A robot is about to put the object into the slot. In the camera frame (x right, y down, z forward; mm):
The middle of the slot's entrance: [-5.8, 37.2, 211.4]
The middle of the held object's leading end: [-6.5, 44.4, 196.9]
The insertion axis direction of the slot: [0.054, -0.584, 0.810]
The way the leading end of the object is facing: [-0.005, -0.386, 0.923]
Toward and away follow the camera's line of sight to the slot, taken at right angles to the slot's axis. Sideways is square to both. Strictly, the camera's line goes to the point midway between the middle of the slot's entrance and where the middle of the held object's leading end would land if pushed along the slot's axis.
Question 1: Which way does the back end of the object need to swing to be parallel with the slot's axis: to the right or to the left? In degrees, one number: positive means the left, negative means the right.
2.1
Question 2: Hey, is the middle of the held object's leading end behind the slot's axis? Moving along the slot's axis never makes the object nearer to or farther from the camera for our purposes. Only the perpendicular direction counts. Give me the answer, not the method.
No
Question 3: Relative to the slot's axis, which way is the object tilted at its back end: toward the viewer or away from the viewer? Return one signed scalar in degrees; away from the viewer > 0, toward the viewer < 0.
-13.3
